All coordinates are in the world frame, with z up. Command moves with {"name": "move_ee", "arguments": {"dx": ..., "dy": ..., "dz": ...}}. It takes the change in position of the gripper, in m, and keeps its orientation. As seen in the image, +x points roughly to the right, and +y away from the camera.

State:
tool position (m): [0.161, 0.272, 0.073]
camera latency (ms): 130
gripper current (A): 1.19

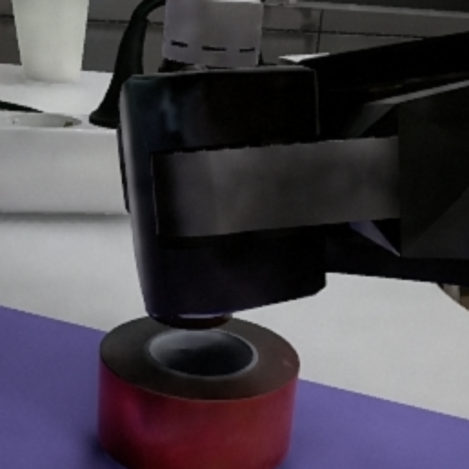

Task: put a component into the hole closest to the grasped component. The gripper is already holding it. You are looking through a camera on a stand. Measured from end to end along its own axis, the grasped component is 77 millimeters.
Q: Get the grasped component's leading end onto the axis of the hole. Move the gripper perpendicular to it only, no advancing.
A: {"name": "move_ee", "arguments": {"dx": 0.005, "dy": -0.005, "dz": 0.000}}
